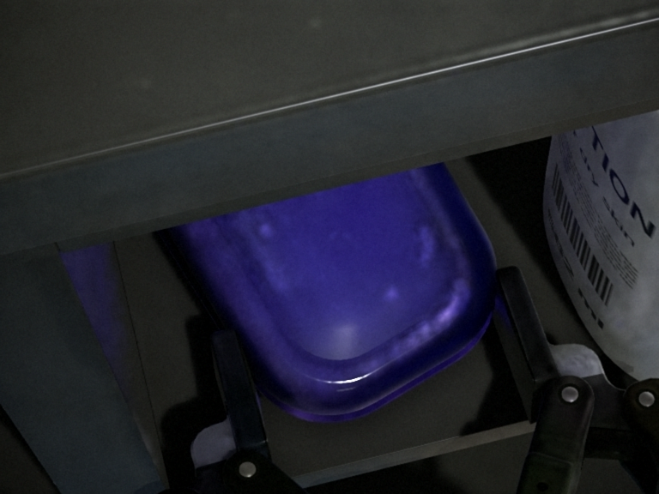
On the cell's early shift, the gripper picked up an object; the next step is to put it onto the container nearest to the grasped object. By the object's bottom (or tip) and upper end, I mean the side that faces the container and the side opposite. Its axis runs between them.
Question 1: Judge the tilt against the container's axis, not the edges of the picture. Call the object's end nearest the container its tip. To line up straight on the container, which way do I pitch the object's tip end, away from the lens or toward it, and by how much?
Toward the lens, 14.2°
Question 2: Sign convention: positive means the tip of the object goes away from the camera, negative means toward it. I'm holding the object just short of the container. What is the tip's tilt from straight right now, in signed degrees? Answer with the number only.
14.2
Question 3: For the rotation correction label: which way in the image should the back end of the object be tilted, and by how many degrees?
Left, 6.0°
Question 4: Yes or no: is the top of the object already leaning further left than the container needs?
no
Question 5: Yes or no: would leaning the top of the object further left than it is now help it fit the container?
yes
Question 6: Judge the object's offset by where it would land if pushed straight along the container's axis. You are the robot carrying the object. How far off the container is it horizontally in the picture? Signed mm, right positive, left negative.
+0.8 mm
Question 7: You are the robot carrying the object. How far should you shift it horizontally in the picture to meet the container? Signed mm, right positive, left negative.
-0.8 mm
